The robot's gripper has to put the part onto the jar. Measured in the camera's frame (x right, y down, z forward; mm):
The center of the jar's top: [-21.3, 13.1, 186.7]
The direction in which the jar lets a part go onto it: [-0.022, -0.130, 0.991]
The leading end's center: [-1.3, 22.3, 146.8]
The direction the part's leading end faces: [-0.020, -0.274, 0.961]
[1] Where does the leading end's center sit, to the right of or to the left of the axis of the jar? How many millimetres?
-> Right, 19.1 mm

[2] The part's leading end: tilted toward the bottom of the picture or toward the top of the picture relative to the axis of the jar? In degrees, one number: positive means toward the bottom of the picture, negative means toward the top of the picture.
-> -8

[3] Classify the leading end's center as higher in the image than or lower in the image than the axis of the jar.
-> Lower
